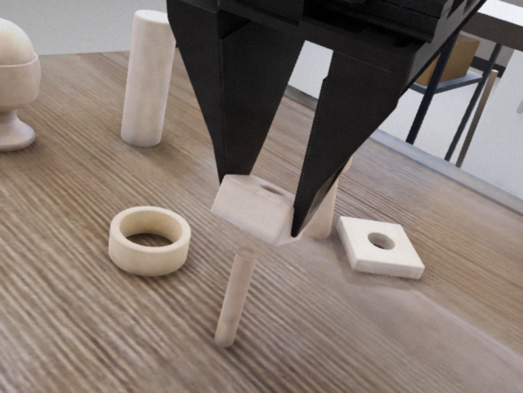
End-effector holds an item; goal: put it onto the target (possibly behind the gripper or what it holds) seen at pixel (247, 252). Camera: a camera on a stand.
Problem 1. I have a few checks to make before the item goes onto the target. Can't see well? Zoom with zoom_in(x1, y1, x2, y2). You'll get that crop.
zoom_in(170, 140, 330, 300)
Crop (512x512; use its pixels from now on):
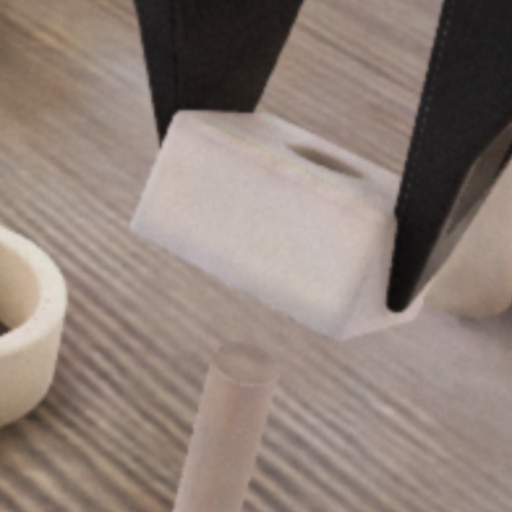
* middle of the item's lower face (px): (275, 275)
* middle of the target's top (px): (246, 362)
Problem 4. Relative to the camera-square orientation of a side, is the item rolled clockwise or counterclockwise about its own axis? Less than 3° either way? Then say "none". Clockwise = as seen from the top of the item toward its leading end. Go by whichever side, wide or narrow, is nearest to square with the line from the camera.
clockwise
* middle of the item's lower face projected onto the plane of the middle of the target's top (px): (256, 349)
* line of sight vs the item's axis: 76°
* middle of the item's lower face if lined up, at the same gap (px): (266, 288)
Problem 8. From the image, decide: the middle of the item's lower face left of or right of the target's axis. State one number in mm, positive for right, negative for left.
0.7
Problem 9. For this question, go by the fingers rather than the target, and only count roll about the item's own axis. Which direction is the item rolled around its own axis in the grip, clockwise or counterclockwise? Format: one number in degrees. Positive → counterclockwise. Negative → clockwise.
0
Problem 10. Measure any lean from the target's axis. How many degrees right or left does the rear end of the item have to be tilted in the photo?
8° left.
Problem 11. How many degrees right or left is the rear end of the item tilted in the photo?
8° right.
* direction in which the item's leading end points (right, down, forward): [-0.38, 0.91, 0.18]
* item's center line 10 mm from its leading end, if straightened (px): (293, 208)
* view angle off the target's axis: 54°
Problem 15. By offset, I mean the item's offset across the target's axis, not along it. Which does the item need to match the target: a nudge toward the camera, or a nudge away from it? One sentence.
It needs a nudge toward the camera.
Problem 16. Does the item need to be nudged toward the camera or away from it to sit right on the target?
Toward it
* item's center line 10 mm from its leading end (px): (306, 202)
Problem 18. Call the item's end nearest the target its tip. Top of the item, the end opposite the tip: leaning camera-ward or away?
Away
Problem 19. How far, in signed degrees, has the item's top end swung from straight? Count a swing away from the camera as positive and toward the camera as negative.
+19°
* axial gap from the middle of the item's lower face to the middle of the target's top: 11.4 mm
